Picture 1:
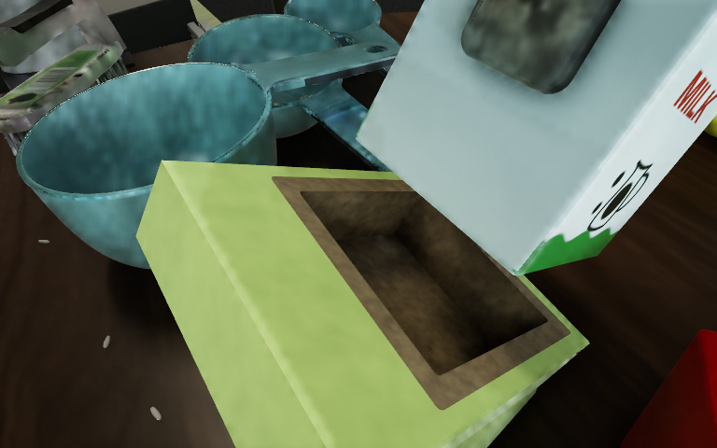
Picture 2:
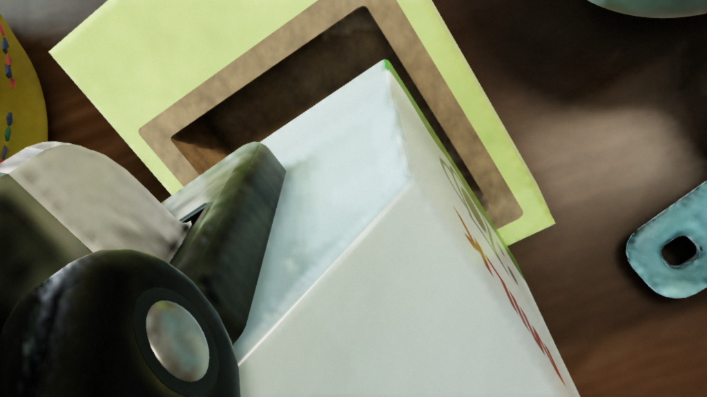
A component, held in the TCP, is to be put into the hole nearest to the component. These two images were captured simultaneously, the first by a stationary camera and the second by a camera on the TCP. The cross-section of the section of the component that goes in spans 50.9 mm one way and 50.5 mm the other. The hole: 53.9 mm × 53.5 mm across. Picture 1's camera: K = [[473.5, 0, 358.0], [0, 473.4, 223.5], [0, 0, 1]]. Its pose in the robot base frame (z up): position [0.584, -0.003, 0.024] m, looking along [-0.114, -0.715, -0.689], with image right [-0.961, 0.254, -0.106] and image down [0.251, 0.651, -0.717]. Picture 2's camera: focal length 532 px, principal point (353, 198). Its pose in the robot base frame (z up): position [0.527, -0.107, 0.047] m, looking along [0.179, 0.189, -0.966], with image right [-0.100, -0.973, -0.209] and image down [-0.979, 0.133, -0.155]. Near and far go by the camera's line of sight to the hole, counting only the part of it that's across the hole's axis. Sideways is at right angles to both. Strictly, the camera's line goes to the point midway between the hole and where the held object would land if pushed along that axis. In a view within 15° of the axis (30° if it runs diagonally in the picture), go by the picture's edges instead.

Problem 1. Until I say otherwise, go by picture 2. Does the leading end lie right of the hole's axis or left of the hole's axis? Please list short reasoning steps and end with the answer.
Leading end at (347, 232), hole at (330, 173)
Gap along the axis ≈ 17.8 mm
Pushed straight in, it lands at (356, 193)
Its miss has a component of 30.6 px right
Scale that way ≈ 4.36 px/mm
Offset = 30.6 / 4.36 = 7.0 mm
Final answer: Right

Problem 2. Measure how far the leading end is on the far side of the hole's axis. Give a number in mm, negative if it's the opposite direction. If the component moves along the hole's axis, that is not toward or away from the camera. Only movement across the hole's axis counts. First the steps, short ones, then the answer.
Picture 2: leading end at (347, 232), hole at (330, 173)
Picture 1: leading end at (479, 200), hole at (429, 259)
Let g be the gap along the axis, d the offset away from picture 2's camera, and s the offset to the right in picture 2
s ≈ 7.0 mm
In picture 2 it looks 9.8 mm out along the axis: 0.43 g + 0.9 d - 0.06 s = 9.8
In picture 1 it looks 19.3 mm out along the axis: 0.88 g + 0.14 d + 0.45 s = 19.3
Solving: g = 17.9 mm, d = 2.8 mm
Final answer: +2.8

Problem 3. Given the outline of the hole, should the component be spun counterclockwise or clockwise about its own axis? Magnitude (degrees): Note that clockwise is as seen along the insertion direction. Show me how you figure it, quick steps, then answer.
Across its leading end, its midline runs from (248, 290) to (457, 167)
Matched to the hole, that would run from (248, 290) to (457, 167)
So it's rolled about 0°
Final answer: 0°

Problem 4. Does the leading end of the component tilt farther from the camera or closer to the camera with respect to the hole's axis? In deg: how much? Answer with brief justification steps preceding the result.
Leading end at (347, 232)
30 mm back along its center line: (342, 326)
If it were straight, that would be at (322, 331)
The difference has a component of 9.3 px closer to the camera
At about 5.14 px/mm, that's 9.3 / 5.14 = 1.8 mm
Its tail end leans asin(1.8 / 30) = 3° that way, so its leading end points farther from the camera
Final answer: 3° farther

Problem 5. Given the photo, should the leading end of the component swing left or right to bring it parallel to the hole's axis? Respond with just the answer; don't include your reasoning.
Right

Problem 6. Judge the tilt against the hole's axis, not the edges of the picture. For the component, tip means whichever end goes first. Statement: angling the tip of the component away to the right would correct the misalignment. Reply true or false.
true
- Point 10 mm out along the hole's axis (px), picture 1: (452, 231)
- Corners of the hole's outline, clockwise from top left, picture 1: (297, 190), (425, 191), (549, 321), (437, 376)
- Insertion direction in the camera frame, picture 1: [-0.48, 0.73, 0.49]
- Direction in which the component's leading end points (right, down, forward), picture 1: [-0.43, 0.80, 0.42]
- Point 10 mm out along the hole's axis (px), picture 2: (323, 192)
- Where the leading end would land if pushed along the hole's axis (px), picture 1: (439, 250)
